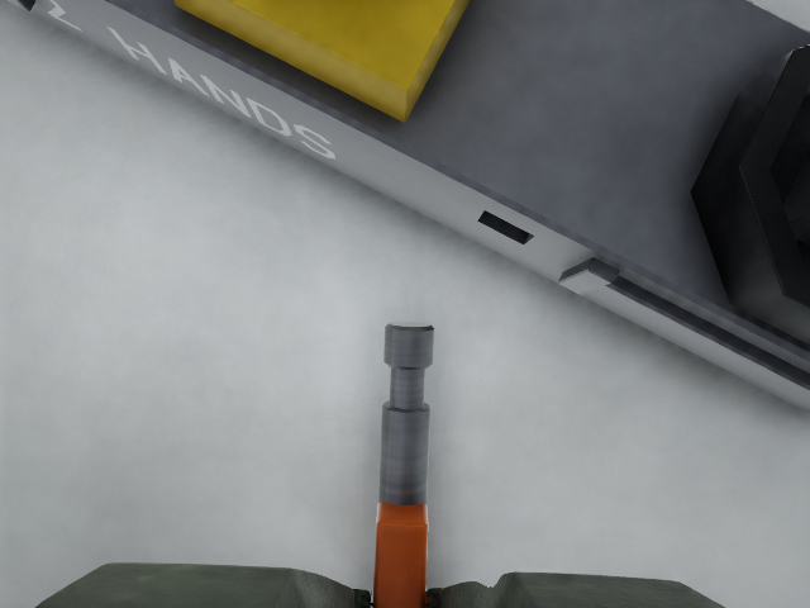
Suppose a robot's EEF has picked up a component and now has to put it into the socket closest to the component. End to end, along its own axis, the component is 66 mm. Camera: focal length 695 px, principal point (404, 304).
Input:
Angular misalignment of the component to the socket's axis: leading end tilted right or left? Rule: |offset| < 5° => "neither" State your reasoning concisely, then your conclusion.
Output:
Leading end at (409, 324)
30 mm back along its center line: (402, 505)
If it were straight, that would be at (322, 493)
The difference has a component of 77.2 px right
At about 6.23 px/mm, that's 77.2 / 6.23 = 12.4 mm
Its tail end leans asin(12.4 / 30) = 24° that way, so its leading end points left
=> Left

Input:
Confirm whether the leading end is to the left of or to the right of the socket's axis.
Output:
Left

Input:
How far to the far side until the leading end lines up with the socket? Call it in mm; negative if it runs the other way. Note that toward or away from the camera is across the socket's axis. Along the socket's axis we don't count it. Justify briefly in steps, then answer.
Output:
Leading end at (409, 324), socket at (505, 228)
Gap along the axis ≈ 22.8 mm
Pushed straight in, it lands at (474, 199)
Its miss has a component of 11.5 px to the near side
Scale that way ≈ 1.42 px/mm
Offset = 11.5 / 1.42 = 8.1 mm
=> 8.1

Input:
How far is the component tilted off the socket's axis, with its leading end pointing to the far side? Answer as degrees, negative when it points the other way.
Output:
-11
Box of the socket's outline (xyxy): [477, 210, 534, 244]
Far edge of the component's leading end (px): (410, 321)
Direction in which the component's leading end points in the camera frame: [0.04, -0.99, -0.09]
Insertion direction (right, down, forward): [0.46, -0.89, 0.07]
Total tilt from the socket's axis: 27°
